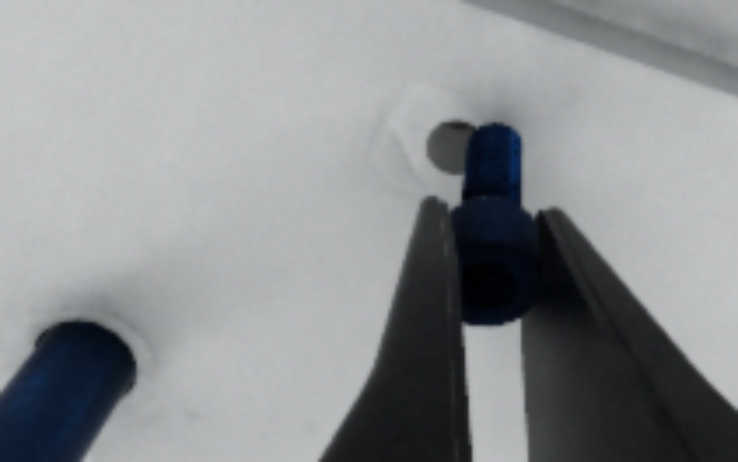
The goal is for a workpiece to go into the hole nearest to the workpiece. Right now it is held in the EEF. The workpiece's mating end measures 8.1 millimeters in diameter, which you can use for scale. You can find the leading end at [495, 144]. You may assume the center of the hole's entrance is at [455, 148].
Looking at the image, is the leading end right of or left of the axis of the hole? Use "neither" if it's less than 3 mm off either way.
right
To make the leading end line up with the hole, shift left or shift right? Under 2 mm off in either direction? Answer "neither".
left
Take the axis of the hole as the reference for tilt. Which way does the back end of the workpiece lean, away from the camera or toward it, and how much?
Away from the camera, 4 degrees.
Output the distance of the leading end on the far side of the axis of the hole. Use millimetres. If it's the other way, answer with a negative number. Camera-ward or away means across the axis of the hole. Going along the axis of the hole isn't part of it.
-2.4
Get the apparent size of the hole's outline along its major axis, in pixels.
59 px
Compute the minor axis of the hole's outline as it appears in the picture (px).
53 px
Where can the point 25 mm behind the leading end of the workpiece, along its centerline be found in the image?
[487, 265]
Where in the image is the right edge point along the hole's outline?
[485, 151]
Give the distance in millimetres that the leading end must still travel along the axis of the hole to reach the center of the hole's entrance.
1.7 mm
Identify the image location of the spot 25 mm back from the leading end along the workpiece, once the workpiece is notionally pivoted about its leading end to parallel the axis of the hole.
[486, 251]
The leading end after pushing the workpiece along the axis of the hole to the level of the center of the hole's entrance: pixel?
[495, 138]
